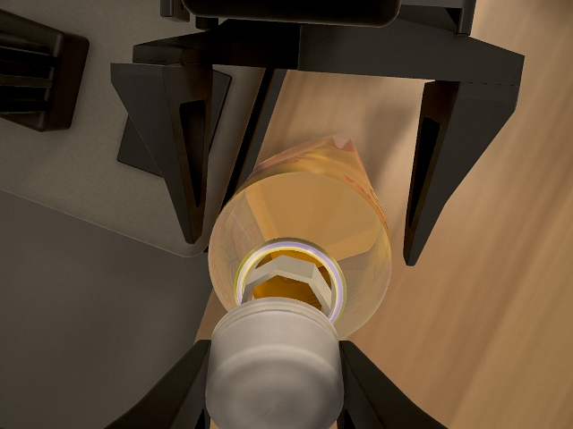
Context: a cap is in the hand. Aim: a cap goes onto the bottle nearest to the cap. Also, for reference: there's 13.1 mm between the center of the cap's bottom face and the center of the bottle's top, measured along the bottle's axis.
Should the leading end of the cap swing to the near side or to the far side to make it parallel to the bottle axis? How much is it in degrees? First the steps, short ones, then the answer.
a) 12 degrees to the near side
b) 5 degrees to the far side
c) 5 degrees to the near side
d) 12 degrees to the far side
Leading end at (274,349)
10 mm back along its center line: (274,382)
If it were straight, that would be at (268,372)
The difference has a component of 8.5 px to the far side
At about 4.22 px/mm, that's 8.5 / 4.22 = 2.0 mm
Its rear end leans asin(2.0 / 10) = 12° that way, so its leading end points to the near side
Final answer: d
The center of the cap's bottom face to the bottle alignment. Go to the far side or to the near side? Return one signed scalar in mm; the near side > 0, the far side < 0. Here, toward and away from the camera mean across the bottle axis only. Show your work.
Leading end at (274,349), bottle at (283,313)
Gap along the axis ≈ 13.1 mm
Pushed straight on, it lands at (281,325)
Its miss has a component of 11.4 px to the far side
Scale that way ≈ 3.61 px/mm
Offset = 11.4 / 3.61 = 3.2 mm
Final answer: 3.2
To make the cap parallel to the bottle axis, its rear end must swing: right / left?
left
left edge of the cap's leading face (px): (210,339)
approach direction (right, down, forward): [0.11, -0.21, 0.97]
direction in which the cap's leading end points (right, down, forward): [-0.02, -0.45, 0.89]
